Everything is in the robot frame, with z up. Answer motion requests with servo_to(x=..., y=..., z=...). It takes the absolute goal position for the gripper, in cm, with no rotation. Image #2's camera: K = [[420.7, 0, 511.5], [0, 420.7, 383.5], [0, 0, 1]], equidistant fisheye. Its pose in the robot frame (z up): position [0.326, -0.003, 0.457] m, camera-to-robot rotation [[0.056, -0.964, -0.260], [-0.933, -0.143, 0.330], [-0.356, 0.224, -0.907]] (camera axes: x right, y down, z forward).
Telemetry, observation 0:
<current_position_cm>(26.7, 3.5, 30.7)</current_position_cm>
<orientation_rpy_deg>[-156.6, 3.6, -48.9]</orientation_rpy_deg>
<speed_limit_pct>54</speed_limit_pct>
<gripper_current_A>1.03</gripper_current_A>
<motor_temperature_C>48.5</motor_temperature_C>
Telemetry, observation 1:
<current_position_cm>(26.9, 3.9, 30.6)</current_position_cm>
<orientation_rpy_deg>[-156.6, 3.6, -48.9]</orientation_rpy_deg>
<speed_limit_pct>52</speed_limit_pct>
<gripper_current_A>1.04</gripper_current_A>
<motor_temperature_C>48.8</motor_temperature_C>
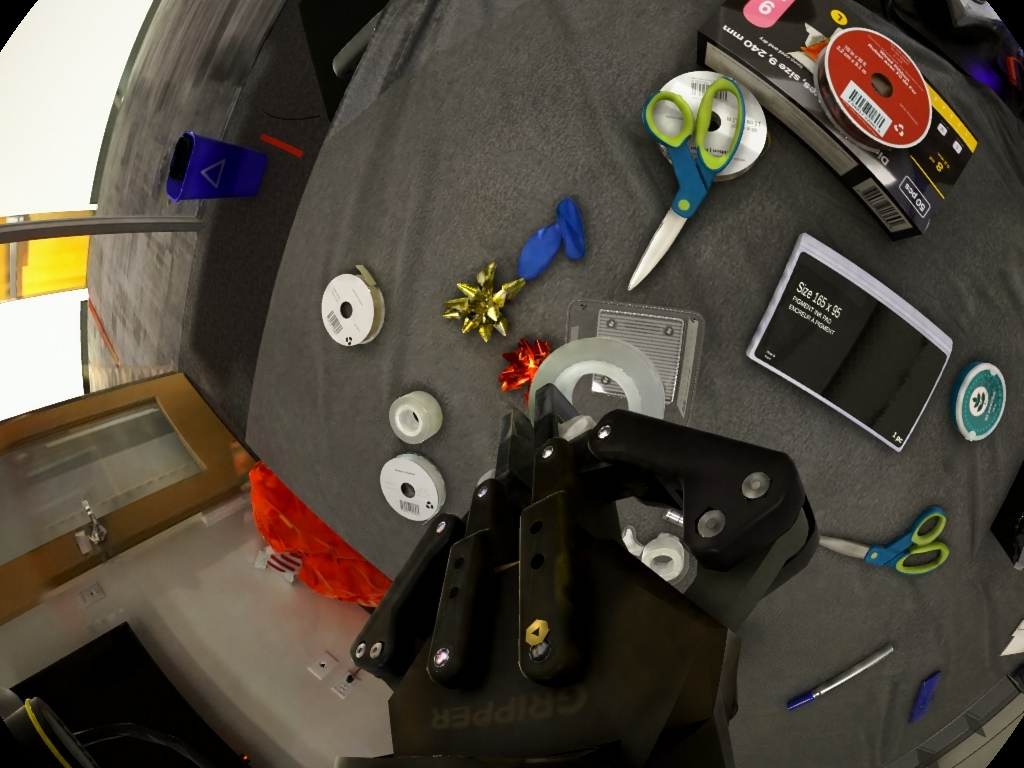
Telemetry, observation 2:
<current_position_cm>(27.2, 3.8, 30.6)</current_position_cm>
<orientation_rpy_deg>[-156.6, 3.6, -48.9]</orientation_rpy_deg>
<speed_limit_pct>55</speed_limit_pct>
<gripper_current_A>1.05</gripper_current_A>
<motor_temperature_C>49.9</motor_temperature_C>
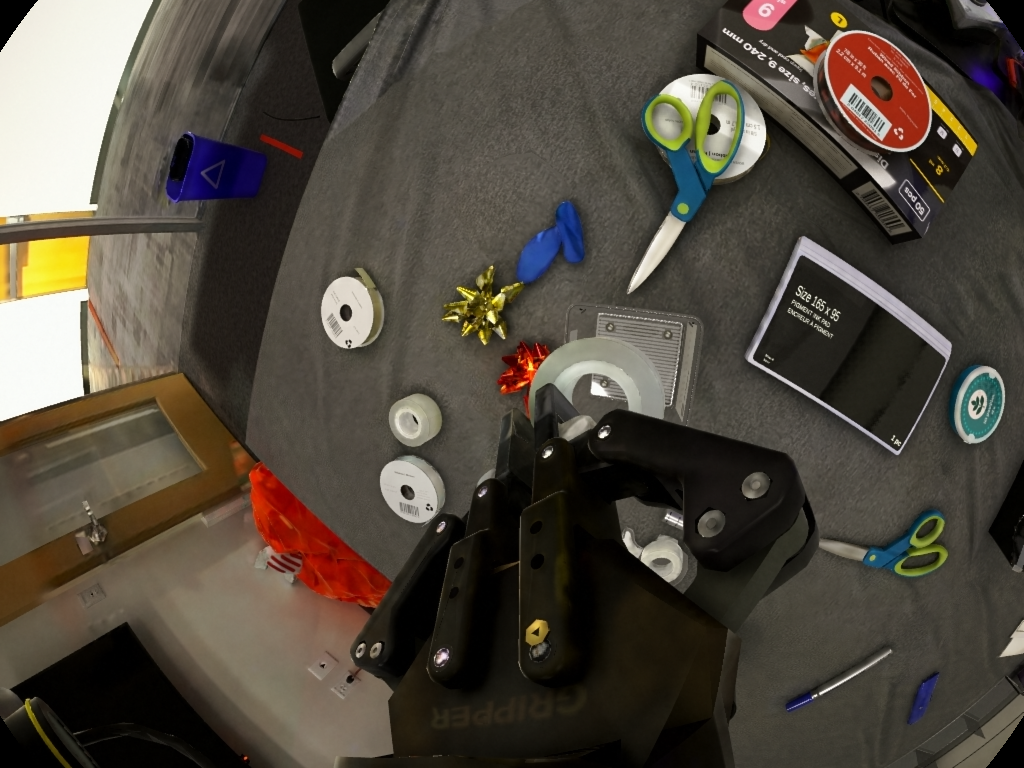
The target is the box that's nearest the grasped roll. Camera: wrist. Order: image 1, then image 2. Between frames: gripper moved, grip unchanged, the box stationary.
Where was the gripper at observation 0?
(26.7, 3.5, 30.7)
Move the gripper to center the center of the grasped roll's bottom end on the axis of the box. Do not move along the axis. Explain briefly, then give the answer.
Now at (27.2, 3.8, 30.6)
Move by (-1.8, -0.1, 0.0)
x: 27.2 - 1.8 = 25.4
y: 3.8 - 0.1 = 3.7
z: 30.6 + 0.0 = 30.6
Answer: servo_to(x=25.4, y=3.7, z=30.6)
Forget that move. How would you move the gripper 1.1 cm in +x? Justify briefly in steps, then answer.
Now at (27.2, 3.8, 30.6)
Move by (1.1, 0.0, 0.0)
x: 27.2 + 1.1 = 28.3
y: 3.8 + 0.0 = 3.8
z: 30.6 + 0.0 = 30.6
Answer: servo_to(x=28.3, y=3.8, z=30.6)
